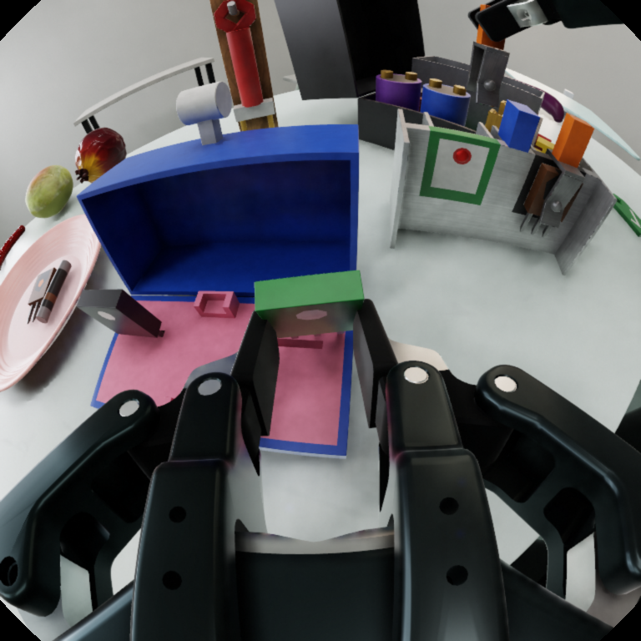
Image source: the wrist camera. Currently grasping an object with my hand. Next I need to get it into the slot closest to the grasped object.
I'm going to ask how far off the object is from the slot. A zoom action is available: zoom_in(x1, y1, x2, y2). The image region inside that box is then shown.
zoom_in(220, 200, 410, 390)
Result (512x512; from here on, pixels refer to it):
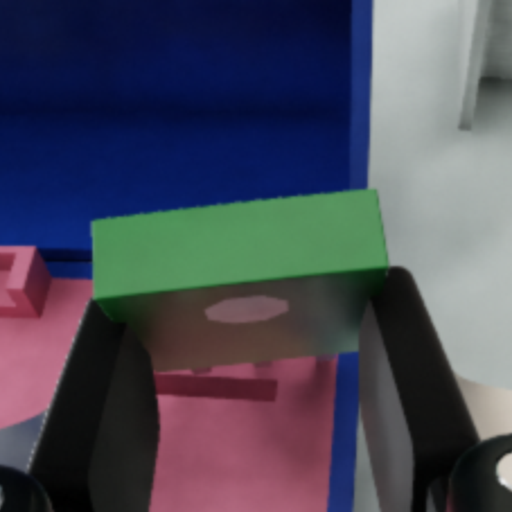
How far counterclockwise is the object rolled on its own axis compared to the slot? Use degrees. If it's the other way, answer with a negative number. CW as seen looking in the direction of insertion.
10
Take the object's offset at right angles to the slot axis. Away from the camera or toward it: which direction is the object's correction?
Toward the camera.
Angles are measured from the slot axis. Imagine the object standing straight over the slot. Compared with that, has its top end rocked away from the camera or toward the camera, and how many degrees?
Toward the camera, 15 degrees.
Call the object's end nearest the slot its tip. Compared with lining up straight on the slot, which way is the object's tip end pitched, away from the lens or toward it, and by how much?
Away from the lens, 15°
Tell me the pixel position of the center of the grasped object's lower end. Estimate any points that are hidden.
(263, 363)
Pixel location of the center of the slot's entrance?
(203, 386)
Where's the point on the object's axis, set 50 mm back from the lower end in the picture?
(239, 255)
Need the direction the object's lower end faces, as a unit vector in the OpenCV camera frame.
[0.04, 0.28, 0.96]
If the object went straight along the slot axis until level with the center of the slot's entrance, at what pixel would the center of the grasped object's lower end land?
(264, 367)
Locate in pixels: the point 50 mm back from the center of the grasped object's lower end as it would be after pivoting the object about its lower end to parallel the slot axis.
(229, 158)
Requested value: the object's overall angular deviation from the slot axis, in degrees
15°
